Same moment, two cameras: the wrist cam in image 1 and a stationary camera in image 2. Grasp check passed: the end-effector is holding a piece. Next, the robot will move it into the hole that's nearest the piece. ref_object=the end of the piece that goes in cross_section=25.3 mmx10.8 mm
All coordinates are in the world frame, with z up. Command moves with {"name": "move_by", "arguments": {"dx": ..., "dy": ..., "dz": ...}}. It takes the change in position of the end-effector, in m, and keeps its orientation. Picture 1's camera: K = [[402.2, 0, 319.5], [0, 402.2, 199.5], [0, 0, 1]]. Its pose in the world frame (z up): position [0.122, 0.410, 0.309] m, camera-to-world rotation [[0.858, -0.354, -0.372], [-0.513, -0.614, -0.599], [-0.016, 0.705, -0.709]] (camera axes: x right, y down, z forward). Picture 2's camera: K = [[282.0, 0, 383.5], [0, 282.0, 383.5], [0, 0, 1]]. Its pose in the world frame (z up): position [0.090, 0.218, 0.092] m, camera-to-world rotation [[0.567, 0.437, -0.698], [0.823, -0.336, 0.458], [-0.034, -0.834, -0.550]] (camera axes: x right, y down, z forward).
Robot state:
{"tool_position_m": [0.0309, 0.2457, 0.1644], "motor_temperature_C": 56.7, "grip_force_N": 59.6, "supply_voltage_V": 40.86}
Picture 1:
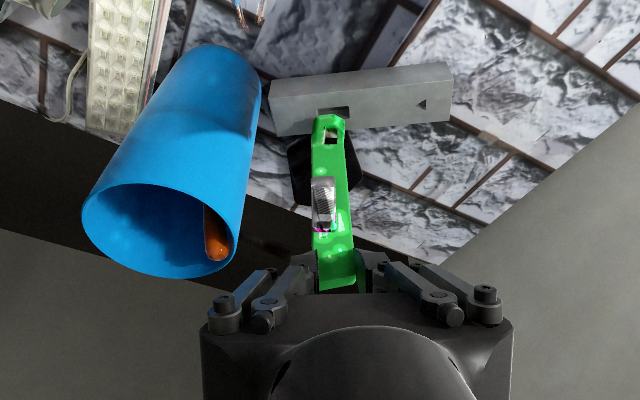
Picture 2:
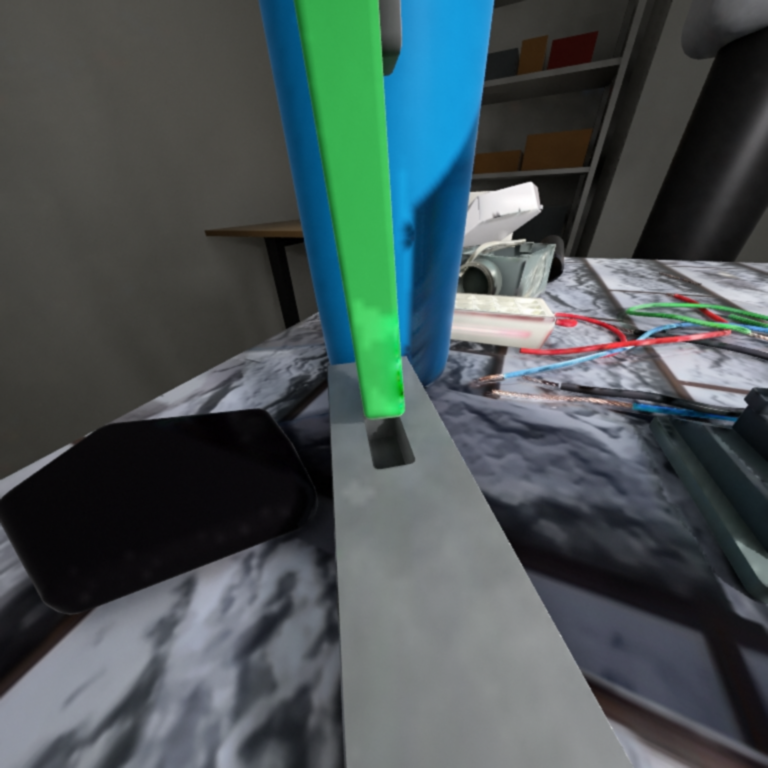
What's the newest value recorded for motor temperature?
56.7 C
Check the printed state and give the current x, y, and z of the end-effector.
[0.0309, 0.2457, 0.1644]
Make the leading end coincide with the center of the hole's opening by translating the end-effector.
{"name": "move_by", "arguments": {"dx": 0.0034, "dy": -0.0018, "dz": -0.0068}}
